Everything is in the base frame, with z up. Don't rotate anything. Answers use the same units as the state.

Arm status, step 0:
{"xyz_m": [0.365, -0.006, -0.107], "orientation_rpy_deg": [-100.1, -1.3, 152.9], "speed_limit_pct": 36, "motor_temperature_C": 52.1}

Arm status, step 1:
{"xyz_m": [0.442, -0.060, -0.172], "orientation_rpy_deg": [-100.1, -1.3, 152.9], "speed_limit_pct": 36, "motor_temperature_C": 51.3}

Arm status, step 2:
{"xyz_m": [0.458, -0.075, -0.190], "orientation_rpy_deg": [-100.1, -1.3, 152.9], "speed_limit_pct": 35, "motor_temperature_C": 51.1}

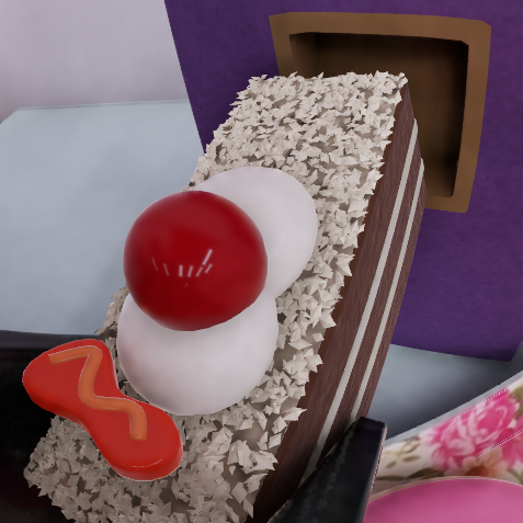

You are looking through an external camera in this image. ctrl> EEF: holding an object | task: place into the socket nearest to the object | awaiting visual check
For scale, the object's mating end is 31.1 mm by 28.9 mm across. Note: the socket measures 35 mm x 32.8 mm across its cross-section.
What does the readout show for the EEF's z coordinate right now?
-0.190
